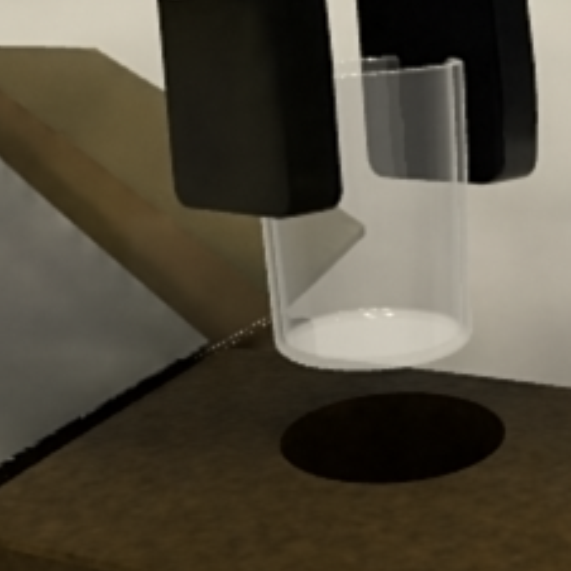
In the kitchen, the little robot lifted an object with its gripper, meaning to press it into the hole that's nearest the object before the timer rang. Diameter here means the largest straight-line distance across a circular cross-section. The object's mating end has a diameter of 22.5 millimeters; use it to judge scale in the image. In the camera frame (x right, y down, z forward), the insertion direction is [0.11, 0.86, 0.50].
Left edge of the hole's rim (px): (279,442)
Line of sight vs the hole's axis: 67°
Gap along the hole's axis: 10.2 mm
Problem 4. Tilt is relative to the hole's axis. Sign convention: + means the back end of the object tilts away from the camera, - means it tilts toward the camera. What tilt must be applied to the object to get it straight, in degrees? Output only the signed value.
-3
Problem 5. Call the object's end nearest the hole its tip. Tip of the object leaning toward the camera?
Yes
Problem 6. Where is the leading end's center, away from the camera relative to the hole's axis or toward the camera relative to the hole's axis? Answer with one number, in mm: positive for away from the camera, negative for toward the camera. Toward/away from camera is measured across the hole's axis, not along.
2.6
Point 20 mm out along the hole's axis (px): (378,265)
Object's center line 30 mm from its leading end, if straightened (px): (350,78)
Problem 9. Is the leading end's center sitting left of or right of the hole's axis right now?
Left
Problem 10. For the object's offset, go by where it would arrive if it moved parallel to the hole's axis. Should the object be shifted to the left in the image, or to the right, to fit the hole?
It should be shifted to the right.
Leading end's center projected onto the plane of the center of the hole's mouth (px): (380,426)
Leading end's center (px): (373,343)
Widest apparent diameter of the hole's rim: 226 px
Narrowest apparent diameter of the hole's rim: 90 px
